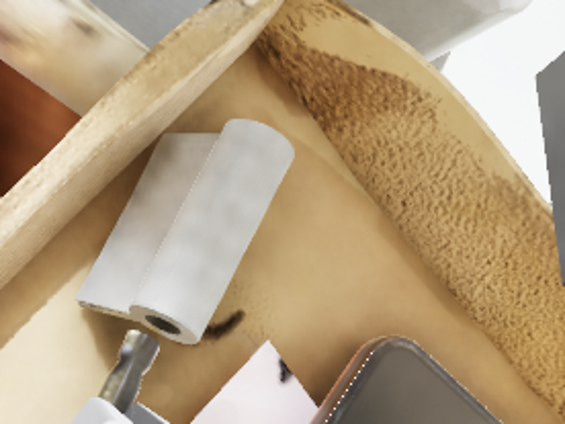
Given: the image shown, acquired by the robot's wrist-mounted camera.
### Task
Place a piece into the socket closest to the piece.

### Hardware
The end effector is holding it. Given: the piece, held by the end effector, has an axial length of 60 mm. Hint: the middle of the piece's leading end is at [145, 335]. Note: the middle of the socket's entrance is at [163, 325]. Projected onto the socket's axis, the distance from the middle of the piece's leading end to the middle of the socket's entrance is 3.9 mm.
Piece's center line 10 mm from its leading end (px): [122, 382]
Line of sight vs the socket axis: 75°
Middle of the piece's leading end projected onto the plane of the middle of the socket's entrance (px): [155, 318]
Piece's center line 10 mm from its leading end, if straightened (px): [121, 382]
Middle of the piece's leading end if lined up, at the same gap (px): [153, 342]
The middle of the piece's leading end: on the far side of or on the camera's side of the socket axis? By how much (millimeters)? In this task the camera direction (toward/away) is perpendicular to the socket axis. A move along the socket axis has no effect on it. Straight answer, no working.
2.0 mm to the camera's side
